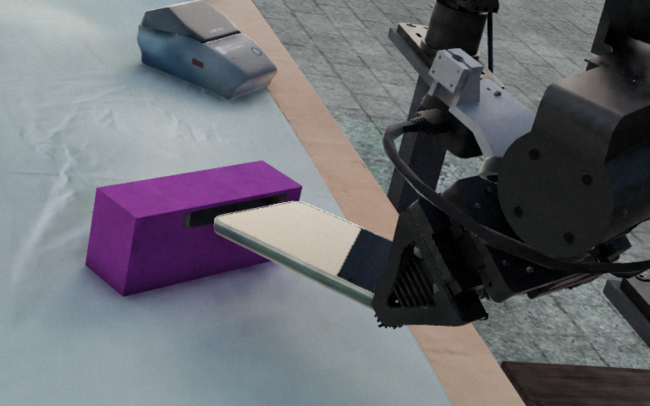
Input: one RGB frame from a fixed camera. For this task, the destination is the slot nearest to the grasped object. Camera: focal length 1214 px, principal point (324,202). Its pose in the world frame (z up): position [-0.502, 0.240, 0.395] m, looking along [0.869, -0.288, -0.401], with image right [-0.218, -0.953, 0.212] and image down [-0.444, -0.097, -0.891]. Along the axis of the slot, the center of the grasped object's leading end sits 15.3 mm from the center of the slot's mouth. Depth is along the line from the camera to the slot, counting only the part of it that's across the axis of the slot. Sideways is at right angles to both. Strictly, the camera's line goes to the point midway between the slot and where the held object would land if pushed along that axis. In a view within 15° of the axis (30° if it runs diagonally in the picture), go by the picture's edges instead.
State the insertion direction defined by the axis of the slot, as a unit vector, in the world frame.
[0.86, 0.51, 0.00]
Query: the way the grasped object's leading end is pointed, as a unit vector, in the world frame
[0.86, 0.50, -0.15]
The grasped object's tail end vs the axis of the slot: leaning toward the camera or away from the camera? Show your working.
Leading end at (254,214)
50 mm back along its center line: (305,237)
If it were straight, that would be at (303,248)
The difference has a component of 4.1 px toward the camera
At about 0.94 px/mm, that's 4.1 / 0.94 = 4.4 mm
Its tail end leans asin(4.4 / 50) = 5° that way, so its leading end points away from the camera
So: Toward
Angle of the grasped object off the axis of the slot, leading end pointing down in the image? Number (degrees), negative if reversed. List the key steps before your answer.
Leading end at (254,214)
50 mm back along its center line: (305,237)
If it were straight, that would be at (303,248)
The difference has a component of 9.6 px up in the image
At about 1.56 px/mm, that's 9.6 / 1.56 = 6.2 mm
Its tail end leans asin(6.2 / 50) = 7° that way, so its leading end points down in the image
So: 7
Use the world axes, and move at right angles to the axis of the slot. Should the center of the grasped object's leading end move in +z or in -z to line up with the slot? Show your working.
Move down in the image ≈ 5.0 mm, along [-0.28, 0.47, -0.83]
Move away from the camera ≈ 0.7 mm, along [0.42, -0.72, -0.55]
z: 5.0 × -0.83 + 0.7 × -0.55 = -4.5 mm
So: -z
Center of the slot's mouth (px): (236,210)
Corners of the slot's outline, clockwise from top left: (191,212), (281,195), (278,209), (188,227)
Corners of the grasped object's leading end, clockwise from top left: (213,215), (294,200), (292,213), (212,229)
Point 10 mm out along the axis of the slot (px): (245,217)
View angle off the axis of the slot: 50°
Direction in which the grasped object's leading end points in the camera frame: [-0.69, -0.29, 0.66]
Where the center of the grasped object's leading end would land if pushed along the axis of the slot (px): (240,204)
